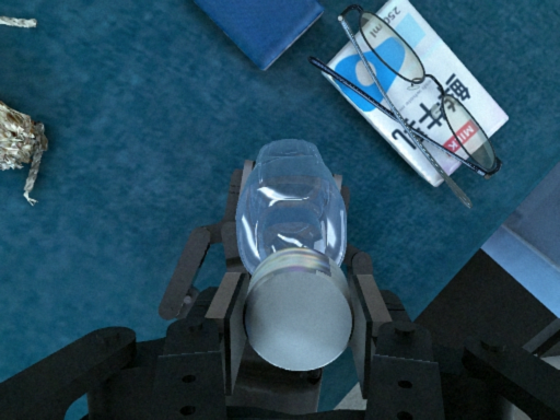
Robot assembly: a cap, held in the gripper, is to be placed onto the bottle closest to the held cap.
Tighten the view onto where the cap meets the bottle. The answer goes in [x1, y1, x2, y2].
[220, 170, 400, 350]
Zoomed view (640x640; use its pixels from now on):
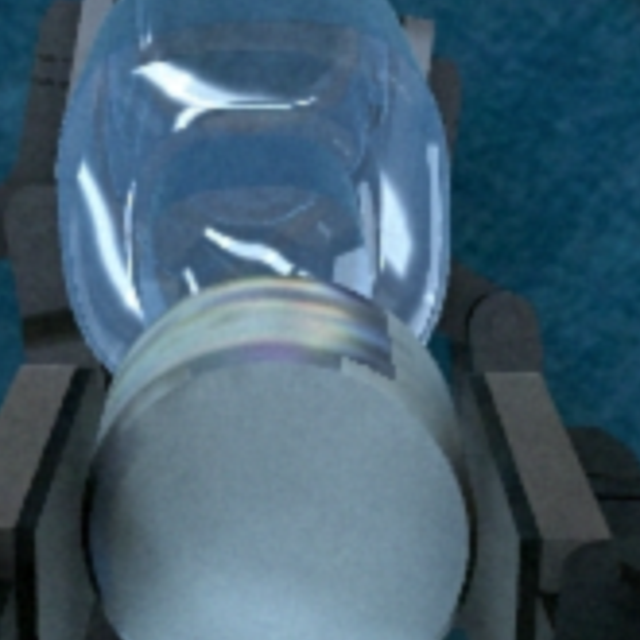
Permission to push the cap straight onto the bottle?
No. Move the cap 1.8 mm to the left and 3.7 mm toward the viewer. Then push it straight on.
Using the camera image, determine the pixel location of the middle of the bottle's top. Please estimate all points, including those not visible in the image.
(256, 301)
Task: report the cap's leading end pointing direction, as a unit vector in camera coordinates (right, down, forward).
[0.04, -0.27, 0.96]
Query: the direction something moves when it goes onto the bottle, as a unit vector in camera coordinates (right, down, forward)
[0.02, -0.27, 0.96]
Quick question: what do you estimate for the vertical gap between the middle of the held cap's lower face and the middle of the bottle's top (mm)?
28.4 mm
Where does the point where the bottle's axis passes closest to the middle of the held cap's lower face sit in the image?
(258, 410)
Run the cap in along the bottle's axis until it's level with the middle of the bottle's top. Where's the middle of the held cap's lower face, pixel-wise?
(273, 331)
